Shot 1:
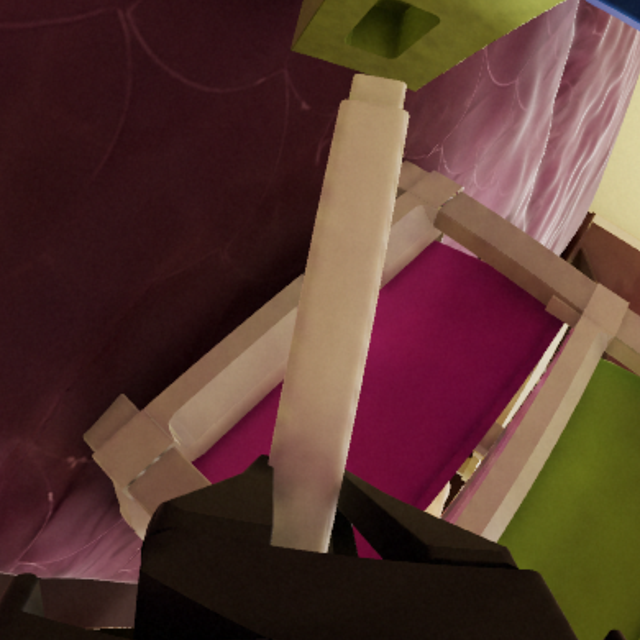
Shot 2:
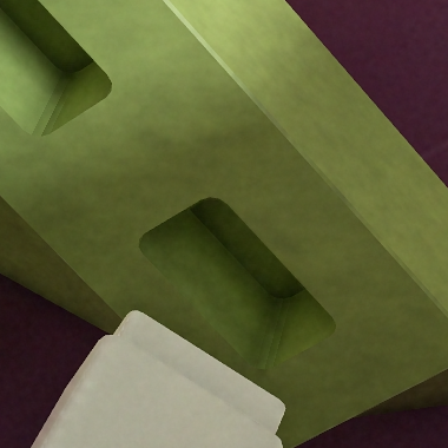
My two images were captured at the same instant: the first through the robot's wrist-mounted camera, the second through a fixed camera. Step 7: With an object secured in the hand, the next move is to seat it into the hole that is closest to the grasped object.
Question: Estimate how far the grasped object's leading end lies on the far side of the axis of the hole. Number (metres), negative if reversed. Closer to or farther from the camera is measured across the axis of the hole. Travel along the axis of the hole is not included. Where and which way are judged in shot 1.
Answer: -0.0032
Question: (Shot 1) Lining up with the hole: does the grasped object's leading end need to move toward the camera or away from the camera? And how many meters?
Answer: 0.0032 m away
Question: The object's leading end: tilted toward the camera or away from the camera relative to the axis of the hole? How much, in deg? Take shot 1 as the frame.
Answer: 6.1° away
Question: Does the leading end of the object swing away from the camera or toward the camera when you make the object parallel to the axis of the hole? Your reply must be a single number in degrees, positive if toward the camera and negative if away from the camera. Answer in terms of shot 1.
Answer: 6.1
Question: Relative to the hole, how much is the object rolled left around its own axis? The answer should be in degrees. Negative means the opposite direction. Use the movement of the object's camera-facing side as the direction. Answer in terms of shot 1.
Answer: 21.2
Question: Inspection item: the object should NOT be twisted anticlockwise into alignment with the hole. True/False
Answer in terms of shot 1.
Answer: True
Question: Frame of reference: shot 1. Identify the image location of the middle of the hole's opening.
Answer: (389, 30)
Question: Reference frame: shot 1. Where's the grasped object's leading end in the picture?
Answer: (376, 104)
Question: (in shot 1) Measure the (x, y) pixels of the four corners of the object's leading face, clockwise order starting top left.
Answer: (353, 72), (407, 82), (396, 130), (351, 122)
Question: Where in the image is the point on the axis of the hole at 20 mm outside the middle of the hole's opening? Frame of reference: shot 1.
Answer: (380, 76)
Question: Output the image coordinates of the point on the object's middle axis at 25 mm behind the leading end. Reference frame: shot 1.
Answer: (364, 170)
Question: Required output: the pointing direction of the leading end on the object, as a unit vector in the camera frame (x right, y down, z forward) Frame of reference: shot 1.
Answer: [0.19, -0.98, 0.00]
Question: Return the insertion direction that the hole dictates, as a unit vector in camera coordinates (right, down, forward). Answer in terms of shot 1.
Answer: [0.18, -0.98, -0.10]
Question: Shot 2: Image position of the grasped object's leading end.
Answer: (191, 383)
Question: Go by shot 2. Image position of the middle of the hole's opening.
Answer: (237, 285)
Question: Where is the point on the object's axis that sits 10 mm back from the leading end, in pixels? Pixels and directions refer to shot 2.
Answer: (174, 417)
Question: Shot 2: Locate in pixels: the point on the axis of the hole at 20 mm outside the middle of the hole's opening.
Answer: (217, 350)
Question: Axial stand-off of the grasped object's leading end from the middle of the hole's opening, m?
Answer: 0.0322 m
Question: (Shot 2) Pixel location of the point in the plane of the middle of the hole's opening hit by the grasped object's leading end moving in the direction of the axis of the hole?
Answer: (224, 276)
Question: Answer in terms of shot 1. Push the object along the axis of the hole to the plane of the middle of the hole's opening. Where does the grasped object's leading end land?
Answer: (391, 26)
